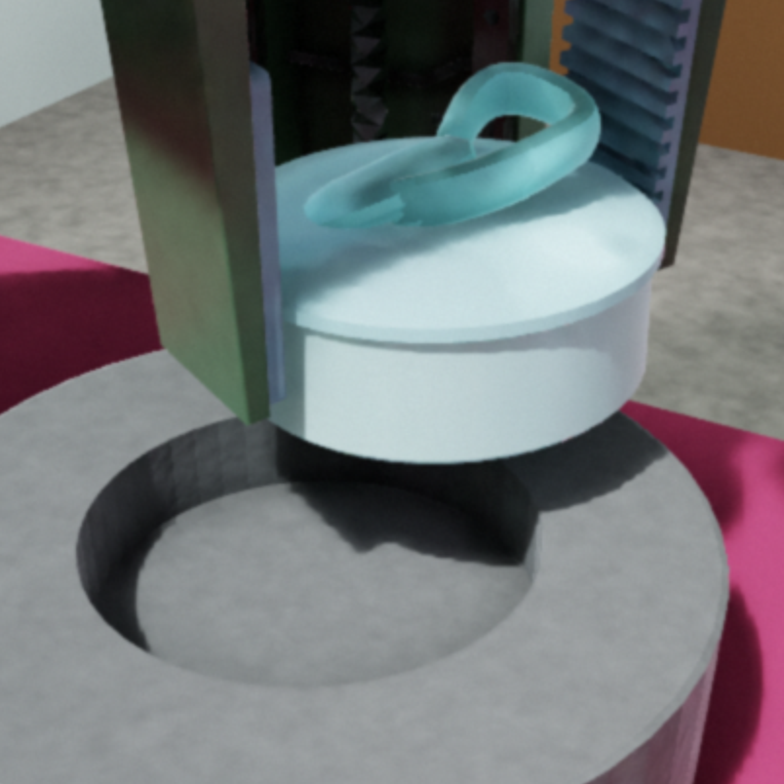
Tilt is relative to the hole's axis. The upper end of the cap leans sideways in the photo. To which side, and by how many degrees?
Left, 3°
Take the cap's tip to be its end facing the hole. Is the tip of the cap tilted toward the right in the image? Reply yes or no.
yes
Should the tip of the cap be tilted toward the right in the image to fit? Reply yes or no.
no
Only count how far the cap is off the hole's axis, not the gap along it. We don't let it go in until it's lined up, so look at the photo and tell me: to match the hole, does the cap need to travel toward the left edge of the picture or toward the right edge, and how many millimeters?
Toward the left edge, 19.0 mm
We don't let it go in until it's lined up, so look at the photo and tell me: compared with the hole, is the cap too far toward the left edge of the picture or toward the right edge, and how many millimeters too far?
Toward the right edge, 19.0 mm
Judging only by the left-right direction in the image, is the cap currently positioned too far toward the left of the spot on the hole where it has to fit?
No
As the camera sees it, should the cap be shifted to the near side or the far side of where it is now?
the near side
